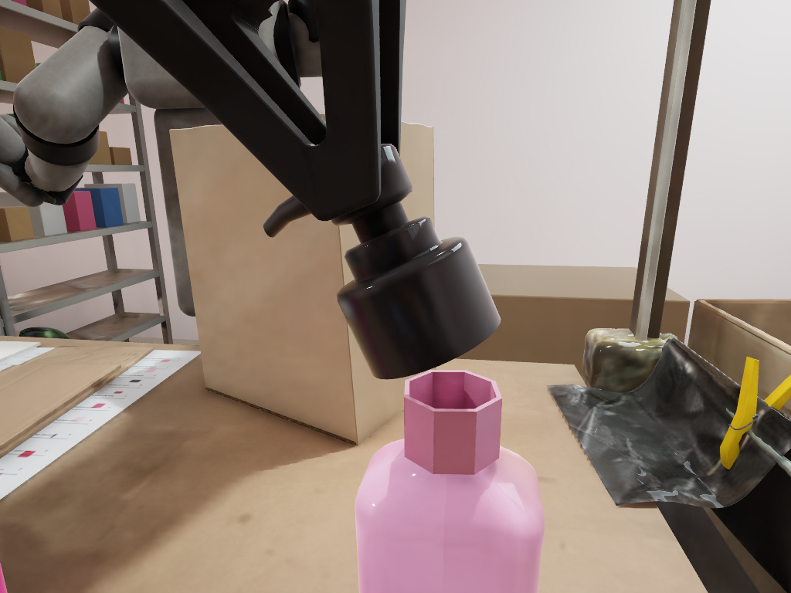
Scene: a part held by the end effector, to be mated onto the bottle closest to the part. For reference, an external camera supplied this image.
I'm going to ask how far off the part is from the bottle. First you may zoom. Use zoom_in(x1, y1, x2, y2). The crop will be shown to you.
zoom_in(270, 100, 660, 490)
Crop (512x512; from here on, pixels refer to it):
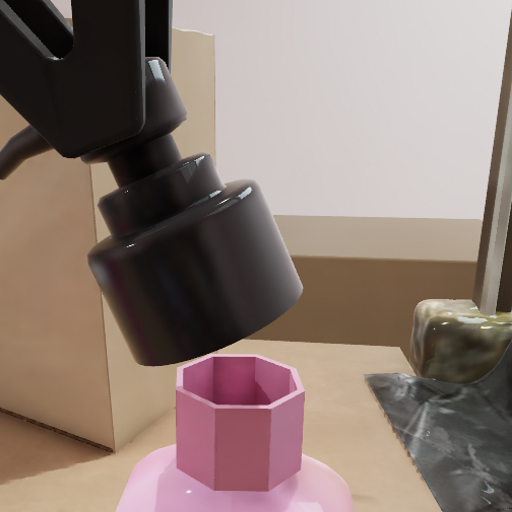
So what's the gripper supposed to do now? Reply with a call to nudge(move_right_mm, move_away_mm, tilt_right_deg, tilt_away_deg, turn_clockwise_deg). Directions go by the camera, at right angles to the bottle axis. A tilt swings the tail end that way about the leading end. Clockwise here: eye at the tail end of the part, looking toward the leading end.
nudge(4.7, 15.5, 24, -2, 0)
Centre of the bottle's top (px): (238, 378)
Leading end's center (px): (216, 319)
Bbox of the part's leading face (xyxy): [133, 278, 302, 366]
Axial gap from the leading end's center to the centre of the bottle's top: 19.8 mm
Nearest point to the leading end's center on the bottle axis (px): (239, 294)
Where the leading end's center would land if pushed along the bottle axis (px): (215, 411)
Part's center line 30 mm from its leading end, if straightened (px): (217, 163)
